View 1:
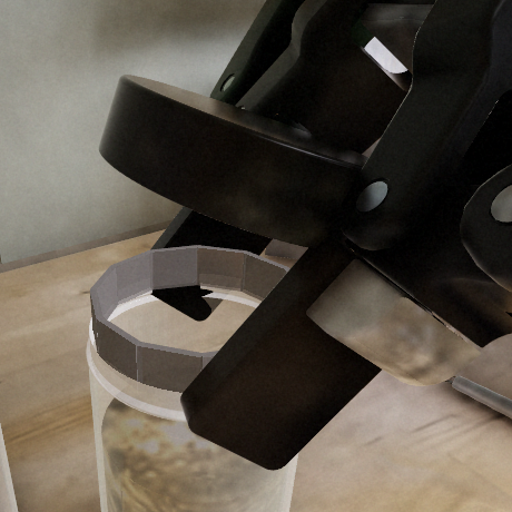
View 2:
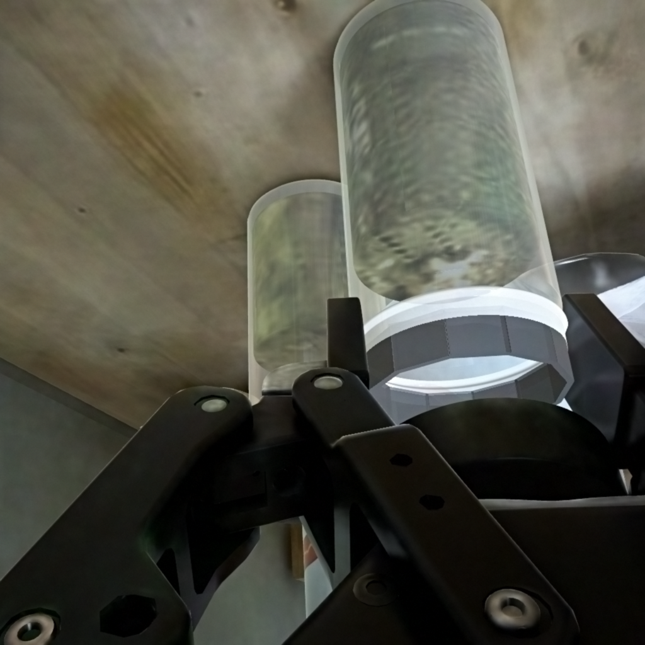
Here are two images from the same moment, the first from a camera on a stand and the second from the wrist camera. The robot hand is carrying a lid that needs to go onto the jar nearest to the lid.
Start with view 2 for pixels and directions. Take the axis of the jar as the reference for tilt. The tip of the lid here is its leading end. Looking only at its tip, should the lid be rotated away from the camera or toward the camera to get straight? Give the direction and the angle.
Toward the camera, 19.8°

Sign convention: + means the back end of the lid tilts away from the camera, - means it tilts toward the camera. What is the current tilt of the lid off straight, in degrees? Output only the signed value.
-19.8

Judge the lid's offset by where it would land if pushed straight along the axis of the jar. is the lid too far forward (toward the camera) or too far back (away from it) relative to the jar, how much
too far forward, 5.1 mm

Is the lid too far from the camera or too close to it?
Too close to the camera, by 5.1 mm.

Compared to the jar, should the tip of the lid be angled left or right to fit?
Right.
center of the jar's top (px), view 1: [199, 290]
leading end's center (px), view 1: [228, 191]
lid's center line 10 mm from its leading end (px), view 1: [250, 138]
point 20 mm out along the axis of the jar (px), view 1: [203, 195]
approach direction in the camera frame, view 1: [0.03, 0.87, 0.49]
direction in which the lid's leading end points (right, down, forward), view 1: [-0.30, 0.87, 0.40]
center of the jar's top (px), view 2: [465, 399]
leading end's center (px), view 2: [480, 485]
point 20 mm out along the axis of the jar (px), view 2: [480, 491]
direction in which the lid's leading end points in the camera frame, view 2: [-0.02, -0.67, 0.75]
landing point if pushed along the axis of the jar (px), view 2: [465, 389]
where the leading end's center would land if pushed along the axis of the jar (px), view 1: [222, 285]

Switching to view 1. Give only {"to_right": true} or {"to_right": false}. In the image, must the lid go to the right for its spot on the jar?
{"to_right": false}

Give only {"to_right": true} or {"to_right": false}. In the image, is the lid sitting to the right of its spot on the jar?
{"to_right": true}

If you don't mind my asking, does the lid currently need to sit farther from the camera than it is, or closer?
closer

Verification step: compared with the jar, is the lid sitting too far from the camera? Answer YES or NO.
YES
